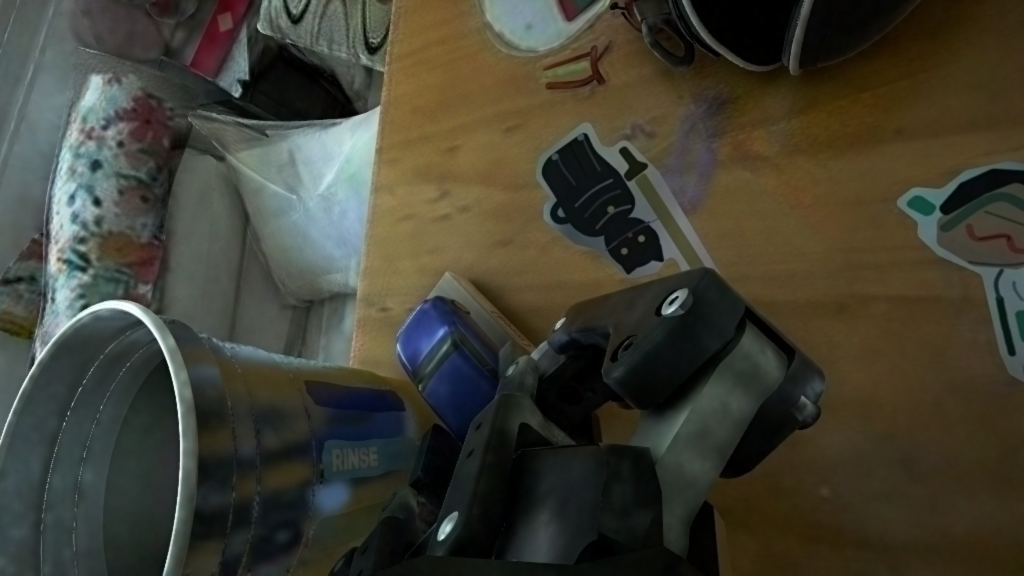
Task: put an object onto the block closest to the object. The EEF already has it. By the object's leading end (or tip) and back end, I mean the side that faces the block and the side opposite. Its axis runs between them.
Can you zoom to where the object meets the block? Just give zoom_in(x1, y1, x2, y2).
zoom_in(260, 146, 690, 576)
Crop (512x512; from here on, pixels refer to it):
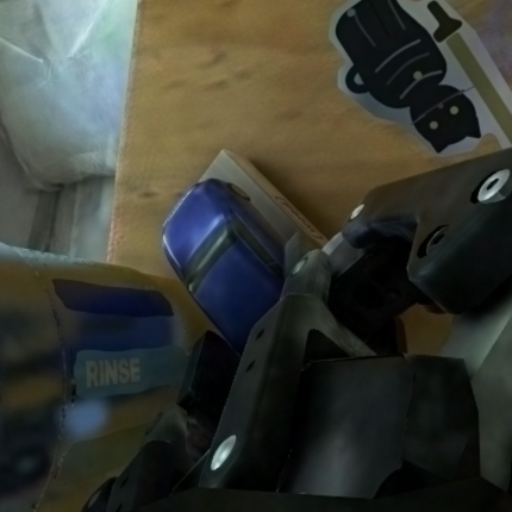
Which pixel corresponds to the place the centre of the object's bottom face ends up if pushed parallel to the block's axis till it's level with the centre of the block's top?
(267,273)
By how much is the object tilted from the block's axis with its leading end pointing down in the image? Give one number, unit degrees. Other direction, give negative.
-1
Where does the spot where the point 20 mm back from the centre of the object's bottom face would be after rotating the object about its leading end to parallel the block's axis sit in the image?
(217,267)
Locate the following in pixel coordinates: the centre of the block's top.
(265,242)
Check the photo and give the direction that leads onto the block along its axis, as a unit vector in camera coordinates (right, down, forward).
[0.49, 0.21, 0.85]
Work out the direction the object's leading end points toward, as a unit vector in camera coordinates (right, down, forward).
[0.48, 0.19, 0.86]
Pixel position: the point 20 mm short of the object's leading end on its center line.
(218,269)
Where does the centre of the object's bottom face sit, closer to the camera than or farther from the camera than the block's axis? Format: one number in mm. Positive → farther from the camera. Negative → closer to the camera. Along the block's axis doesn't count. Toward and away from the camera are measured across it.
-2.8
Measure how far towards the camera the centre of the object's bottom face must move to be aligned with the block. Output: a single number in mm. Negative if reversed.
-2.8
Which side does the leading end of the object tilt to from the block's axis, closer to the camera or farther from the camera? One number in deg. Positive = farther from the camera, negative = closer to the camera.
0
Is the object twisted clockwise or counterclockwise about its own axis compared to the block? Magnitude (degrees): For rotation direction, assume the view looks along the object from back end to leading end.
0°
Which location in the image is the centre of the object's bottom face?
(255,272)
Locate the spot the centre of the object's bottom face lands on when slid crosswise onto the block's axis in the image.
(253,240)
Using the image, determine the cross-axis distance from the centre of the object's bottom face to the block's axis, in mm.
10.2 mm
